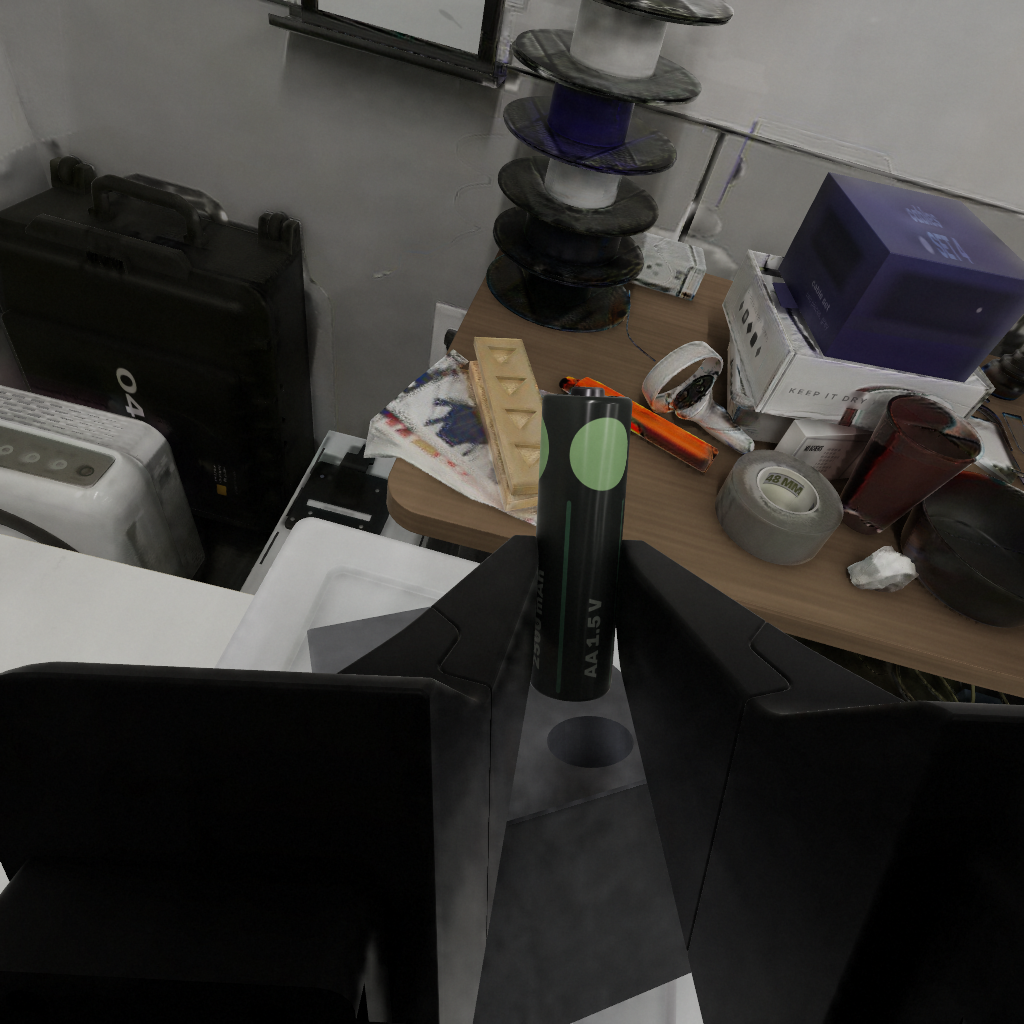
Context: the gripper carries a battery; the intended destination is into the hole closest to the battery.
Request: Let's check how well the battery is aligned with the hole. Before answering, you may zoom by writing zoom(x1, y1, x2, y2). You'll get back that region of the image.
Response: zoom(290, 310, 820, 840)
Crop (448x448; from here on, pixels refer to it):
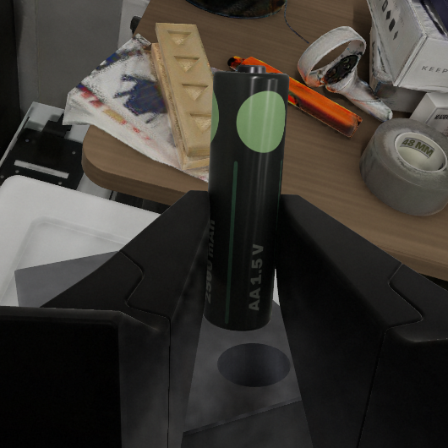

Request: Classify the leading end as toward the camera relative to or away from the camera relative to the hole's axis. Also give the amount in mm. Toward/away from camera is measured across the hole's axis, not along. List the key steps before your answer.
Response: Leading end at (236, 316), hole at (253, 363)
Gap along the axis ≈ 9.8 mm
Pushed straight in, it lands at (237, 358)
Its miss has a component of 5.2 px away from the camera
Scale that way ≈ 2.87 px/mm
Offset = 5.2 / 2.87 = 1.8 mm
Answer: away, 1.8 mm

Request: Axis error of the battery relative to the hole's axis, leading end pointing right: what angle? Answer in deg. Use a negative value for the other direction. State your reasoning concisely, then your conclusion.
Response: Leading end at (236, 316)
50 mm back along its center line: (251, 69)
If it were straight, that would be at (227, 70)
The difference has a component of 23.9 px right
At about 5.46 px/mm, that's 23.9 / 5.46 = 4.4 mm
Its rear end leans asin(4.4 / 50) = 5° that way, so its leading end points left
Answer: -5

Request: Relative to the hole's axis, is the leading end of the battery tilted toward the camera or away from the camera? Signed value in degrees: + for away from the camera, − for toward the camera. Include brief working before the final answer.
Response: If it were straight, the battery would be seen about 60° from end-on
It's seen about 64° from end-on
Its rear end leans 64 - 60 = 4° away from the camera, so its leading end points toward the camera
Answer: -4

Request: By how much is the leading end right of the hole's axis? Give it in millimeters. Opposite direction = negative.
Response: -3.2

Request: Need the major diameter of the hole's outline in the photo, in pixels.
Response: 73 px

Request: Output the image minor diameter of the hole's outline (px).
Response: 44 px

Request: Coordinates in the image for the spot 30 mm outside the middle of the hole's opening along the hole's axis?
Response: (249, 227)

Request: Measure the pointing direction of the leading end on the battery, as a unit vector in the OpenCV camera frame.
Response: [-0.04, 0.98, 0.20]

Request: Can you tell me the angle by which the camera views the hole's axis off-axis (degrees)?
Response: 55°

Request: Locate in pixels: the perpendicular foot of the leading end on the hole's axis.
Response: (252, 321)

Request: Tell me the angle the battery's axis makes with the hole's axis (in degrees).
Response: 6°
